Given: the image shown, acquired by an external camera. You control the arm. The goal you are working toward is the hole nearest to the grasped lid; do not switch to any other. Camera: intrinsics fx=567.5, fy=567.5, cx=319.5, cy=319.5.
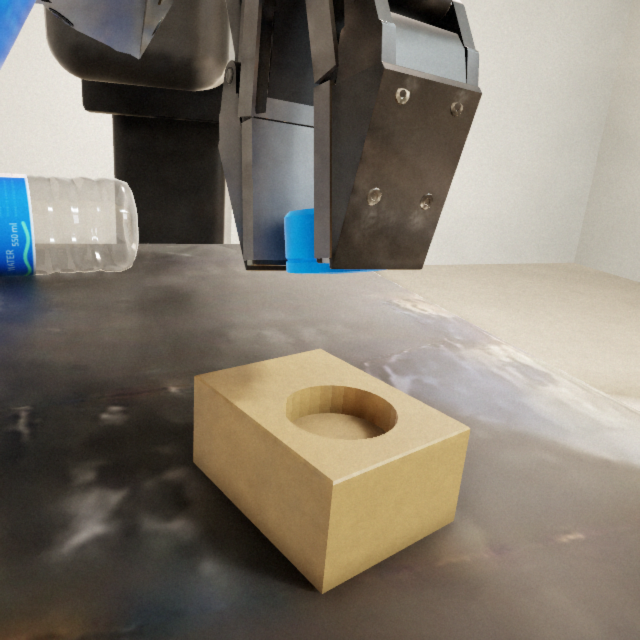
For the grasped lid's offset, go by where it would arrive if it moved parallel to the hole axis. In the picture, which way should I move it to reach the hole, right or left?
right
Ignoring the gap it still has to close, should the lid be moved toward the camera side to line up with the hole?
Yes
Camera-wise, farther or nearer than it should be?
Farther
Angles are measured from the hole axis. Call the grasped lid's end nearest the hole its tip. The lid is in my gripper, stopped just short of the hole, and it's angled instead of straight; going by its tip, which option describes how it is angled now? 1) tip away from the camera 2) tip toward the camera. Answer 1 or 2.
2
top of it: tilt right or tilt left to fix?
right
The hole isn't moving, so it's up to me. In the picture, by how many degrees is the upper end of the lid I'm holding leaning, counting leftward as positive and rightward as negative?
8°
